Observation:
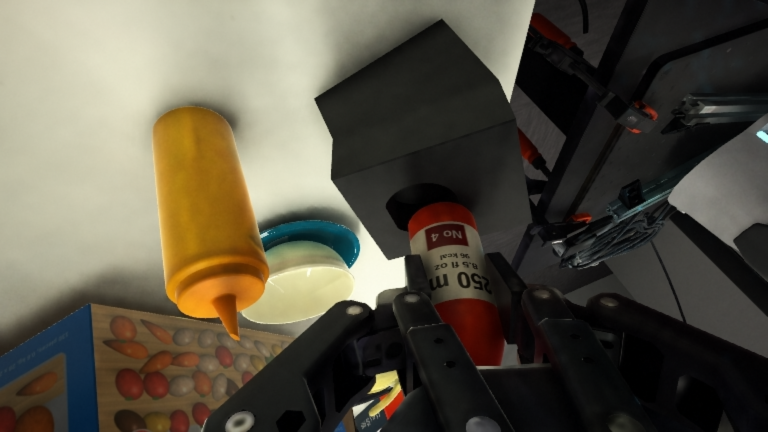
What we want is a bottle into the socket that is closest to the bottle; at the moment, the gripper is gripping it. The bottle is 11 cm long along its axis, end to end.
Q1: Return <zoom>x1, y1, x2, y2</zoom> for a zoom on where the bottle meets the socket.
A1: <zoom>310, 132, 610, 432</zoom>
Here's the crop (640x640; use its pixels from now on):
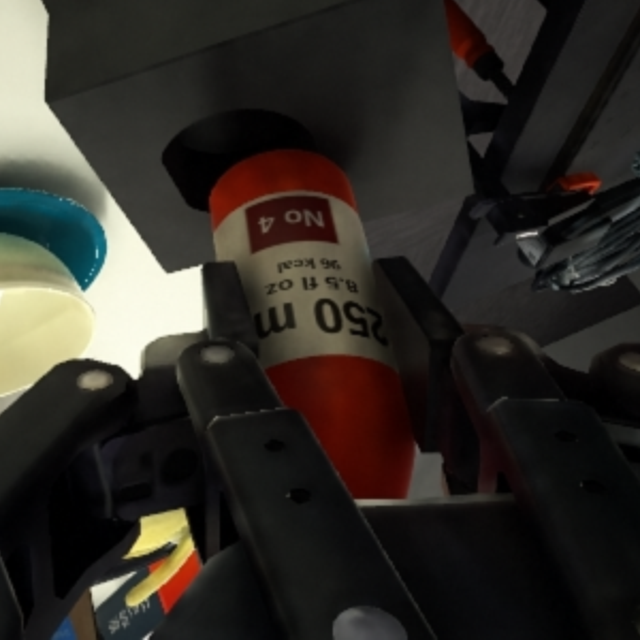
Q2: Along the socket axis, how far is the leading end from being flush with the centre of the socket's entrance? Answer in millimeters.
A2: 3 mm
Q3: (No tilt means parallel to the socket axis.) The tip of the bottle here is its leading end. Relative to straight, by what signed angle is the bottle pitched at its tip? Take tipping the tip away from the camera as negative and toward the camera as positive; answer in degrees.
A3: -3°
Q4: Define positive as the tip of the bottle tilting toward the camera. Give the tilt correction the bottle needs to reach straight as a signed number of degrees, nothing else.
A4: 3
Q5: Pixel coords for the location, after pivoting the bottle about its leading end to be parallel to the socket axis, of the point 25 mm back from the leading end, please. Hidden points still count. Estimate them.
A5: (293, 284)
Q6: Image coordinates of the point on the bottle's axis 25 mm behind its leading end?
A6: (294, 280)
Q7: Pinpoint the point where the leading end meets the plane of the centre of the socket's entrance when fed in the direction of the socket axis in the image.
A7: (275, 182)
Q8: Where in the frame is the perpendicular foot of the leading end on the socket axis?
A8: (239, 175)
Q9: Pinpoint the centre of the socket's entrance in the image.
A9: (238, 165)
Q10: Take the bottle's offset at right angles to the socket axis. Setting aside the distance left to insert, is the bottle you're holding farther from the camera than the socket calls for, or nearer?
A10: Farther
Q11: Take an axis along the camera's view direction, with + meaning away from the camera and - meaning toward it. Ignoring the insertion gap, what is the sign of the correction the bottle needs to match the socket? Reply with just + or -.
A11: -
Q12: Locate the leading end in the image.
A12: (277, 192)
